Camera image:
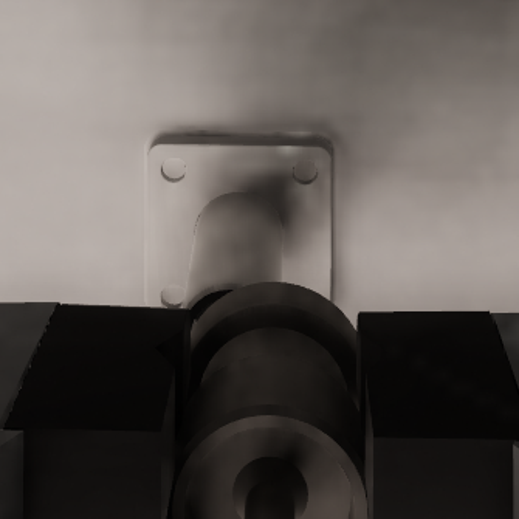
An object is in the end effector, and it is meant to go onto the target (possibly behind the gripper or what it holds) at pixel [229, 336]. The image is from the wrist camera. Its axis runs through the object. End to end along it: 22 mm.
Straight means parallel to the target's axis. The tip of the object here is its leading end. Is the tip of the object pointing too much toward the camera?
No
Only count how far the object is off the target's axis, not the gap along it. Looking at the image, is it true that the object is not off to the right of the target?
No
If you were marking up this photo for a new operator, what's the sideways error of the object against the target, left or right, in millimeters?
Right, 3.7 mm
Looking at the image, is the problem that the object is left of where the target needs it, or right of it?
It's right of it.
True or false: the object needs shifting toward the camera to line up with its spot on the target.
True
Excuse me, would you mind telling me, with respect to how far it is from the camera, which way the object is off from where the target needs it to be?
Too far from the camera
